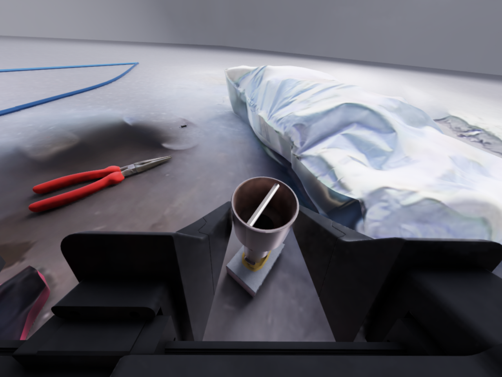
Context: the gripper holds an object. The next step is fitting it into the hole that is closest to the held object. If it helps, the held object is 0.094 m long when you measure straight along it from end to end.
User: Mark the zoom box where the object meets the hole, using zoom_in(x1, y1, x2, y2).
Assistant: zoom_in(180, 160, 330, 310)
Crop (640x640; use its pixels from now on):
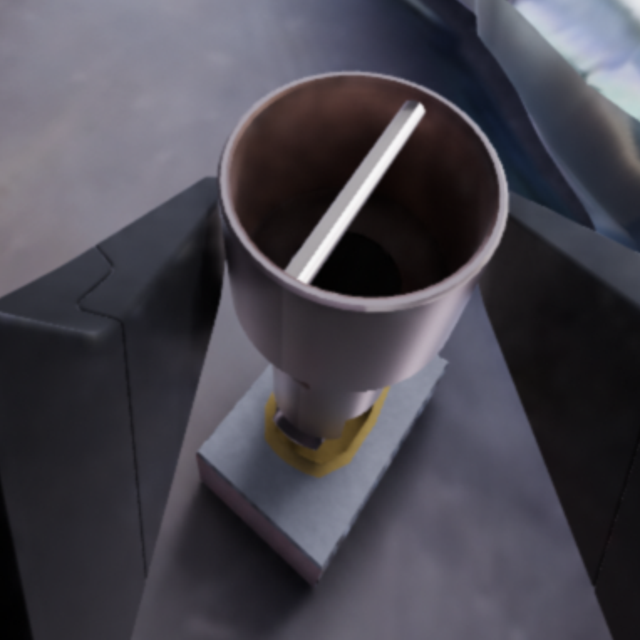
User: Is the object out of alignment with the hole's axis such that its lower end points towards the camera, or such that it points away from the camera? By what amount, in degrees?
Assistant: 5° away
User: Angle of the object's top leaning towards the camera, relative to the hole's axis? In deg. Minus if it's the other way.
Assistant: 5
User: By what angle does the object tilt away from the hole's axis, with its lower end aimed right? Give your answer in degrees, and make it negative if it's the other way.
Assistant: 1
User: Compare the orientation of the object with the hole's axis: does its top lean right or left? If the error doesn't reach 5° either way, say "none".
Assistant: none
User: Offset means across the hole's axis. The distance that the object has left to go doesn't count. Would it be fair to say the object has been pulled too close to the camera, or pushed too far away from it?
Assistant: pushed
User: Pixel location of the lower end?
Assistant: (326, 382)
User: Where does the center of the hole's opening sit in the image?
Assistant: (330, 392)
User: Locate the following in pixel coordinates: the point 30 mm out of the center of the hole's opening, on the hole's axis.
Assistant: (342, 341)
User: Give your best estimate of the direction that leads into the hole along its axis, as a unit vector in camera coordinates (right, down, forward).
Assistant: [-0.06, 0.70, 0.71]
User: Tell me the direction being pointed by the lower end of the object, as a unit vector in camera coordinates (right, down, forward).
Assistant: [-0.03, 0.65, 0.76]
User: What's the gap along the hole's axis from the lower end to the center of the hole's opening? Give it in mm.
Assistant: 4 mm
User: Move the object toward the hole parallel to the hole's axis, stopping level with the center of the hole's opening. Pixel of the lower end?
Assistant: (325, 388)
